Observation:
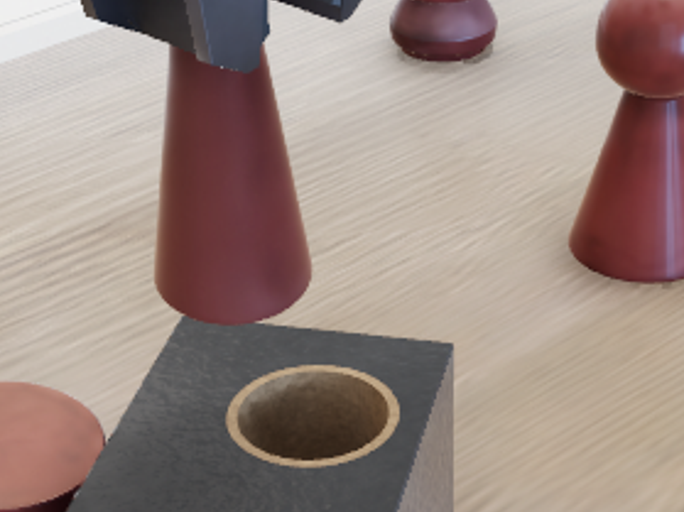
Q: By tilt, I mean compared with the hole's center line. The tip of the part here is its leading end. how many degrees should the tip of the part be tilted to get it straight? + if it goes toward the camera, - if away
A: +10°
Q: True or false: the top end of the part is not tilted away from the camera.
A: True
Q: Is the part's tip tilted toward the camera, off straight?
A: No.
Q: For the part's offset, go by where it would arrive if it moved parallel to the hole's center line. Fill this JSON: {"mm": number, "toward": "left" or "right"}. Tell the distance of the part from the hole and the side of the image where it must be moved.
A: {"mm": 11, "toward": "right"}
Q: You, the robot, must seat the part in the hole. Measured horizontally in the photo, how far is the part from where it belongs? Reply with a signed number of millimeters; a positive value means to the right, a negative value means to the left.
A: -11 mm
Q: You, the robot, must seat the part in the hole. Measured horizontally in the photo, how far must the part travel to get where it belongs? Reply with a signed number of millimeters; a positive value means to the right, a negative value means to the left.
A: +11 mm
